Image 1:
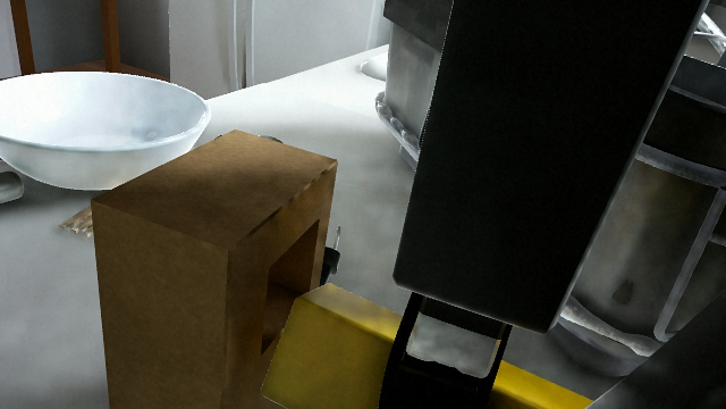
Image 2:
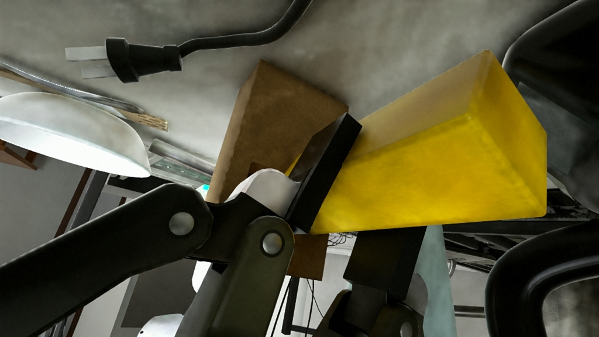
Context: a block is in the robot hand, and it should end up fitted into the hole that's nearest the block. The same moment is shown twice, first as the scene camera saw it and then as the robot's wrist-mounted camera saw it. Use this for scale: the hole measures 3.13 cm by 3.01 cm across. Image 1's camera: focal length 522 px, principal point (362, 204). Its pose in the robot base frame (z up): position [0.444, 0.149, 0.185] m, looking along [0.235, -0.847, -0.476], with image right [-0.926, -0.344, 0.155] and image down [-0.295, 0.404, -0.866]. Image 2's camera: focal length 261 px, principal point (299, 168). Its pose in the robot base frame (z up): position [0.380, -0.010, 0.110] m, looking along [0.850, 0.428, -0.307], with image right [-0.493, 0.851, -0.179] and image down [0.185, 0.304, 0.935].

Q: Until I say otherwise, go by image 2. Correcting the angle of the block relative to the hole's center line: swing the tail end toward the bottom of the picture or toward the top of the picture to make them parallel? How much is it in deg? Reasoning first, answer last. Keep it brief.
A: Leading end at (305, 193)
50 mm back along its center line: (391, 165)
If it were straight, that would be at (389, 176)
The difference has a component of 10.2 px toward the top of the picture
At about 3.26 px/mm, that's 10.2 / 3.26 = 3.1 mm
Its tail end leans asin(3.1 / 50) = 4° that way, so its leading end points toward the bottom of the picture
So: 4 deg down

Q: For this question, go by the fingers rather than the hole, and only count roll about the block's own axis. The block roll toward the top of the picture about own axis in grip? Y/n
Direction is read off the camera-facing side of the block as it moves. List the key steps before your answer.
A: Across its leading end, its midline runs from (284, 173) to (325, 212)
Square in the fingers, that would run from (282, 175) to (326, 210)
So it's rolled about 6° toward the top of the picture
So: Yes

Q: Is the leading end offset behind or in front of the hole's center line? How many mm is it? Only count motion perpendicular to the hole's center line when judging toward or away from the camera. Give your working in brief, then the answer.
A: Image 2: leading end at (305, 193), hole at (274, 201)
Image 1: leading end at (295, 333), hole at (291, 284)
Let g be the gap along the axis, d the offset away from image 2's camera, and s the offset downward in image 2
s ≈ -0.9 mm
In image 2 it looks 14.9 mm out along the axis: 0.42 g + 0.91 d + 0.01 s = 14.9
In image 1 it looks 5.9 mm out along the axis: 0.95 g - 0.13 d - 0.28 s = 5.9
Solving: g = 7.7 mm, d = 12.8 mm
So: 12.8 mm behind

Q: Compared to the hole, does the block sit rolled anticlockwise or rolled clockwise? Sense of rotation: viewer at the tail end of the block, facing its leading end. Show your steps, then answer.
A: Across its leading end, its midline runs from (284, 173) to (325, 212)
Matched to the hole, that would run from (279, 184) to (329, 201)
So it's rolled about 25° clockwise
So: Clockwise

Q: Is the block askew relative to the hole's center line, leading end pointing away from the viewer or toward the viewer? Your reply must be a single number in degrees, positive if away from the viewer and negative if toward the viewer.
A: -3

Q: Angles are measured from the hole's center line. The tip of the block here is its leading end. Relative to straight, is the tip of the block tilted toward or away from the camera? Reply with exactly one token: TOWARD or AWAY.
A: TOWARD

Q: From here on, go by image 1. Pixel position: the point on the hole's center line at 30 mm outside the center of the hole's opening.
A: (388, 319)

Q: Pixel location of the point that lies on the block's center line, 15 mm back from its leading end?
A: (344, 356)

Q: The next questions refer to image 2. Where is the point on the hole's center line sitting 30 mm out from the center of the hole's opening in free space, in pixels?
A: (307, 195)

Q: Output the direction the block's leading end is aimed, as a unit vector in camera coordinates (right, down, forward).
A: [-0.52, 0.25, 0.82]

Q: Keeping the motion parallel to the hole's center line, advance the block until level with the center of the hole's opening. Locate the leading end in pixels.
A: (297, 195)

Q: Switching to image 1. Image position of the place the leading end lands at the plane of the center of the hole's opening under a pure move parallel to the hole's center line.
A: (270, 323)

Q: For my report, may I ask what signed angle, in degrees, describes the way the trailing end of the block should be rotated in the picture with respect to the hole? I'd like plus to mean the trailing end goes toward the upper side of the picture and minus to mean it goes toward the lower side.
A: +4°

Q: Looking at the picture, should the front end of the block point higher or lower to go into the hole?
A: lower

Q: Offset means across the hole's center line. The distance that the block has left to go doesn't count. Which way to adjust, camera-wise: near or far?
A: Far.

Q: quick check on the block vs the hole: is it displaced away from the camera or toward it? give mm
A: toward the camera, 4.1 mm
